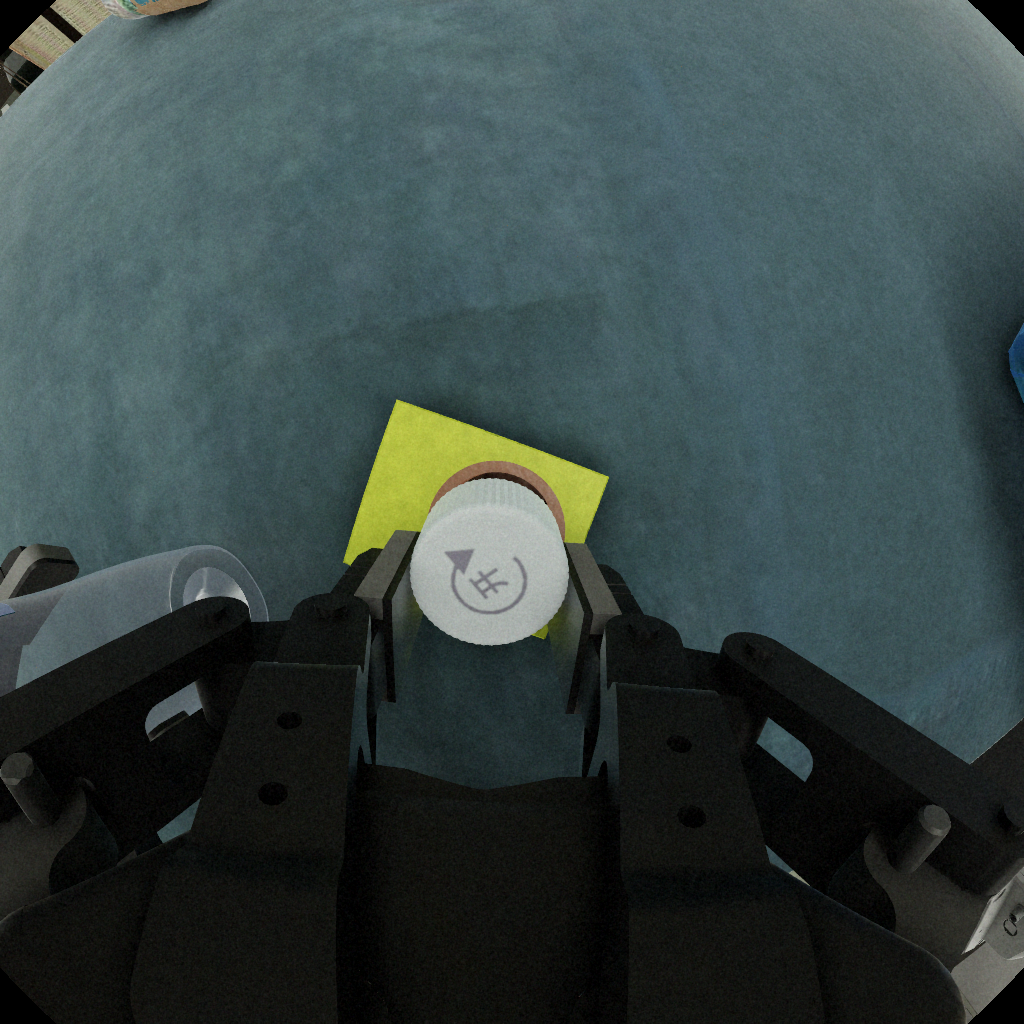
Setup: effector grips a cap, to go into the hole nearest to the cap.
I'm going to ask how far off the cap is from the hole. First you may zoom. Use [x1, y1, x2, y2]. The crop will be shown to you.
[360, 440, 590, 670]
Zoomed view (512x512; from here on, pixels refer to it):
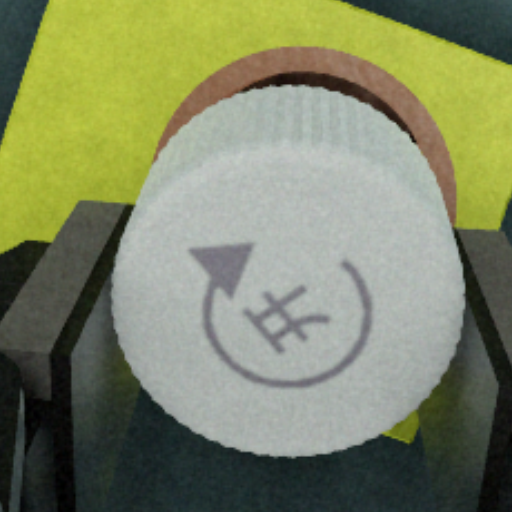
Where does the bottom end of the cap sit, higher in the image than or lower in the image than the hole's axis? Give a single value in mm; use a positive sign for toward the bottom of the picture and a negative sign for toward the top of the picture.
0.0
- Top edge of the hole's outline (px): (300, 71)
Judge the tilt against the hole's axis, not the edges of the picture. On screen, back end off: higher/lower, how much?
Lower, 13°
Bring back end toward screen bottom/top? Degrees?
Toward screen top, 13°
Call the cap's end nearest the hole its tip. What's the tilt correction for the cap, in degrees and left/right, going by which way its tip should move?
3° right
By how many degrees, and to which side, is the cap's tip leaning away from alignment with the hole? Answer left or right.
3 degrees, left
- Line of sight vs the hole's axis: 8°
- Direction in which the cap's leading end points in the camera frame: [-0.02, -0.32, 0.95]
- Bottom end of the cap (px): (291, 233)
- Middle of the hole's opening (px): (301, 202)
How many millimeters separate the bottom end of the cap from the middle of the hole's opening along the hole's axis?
Hard to tell when looking along the axis: about 15 to 29 mm. A look from the side would settle it.
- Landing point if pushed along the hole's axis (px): (305, 202)
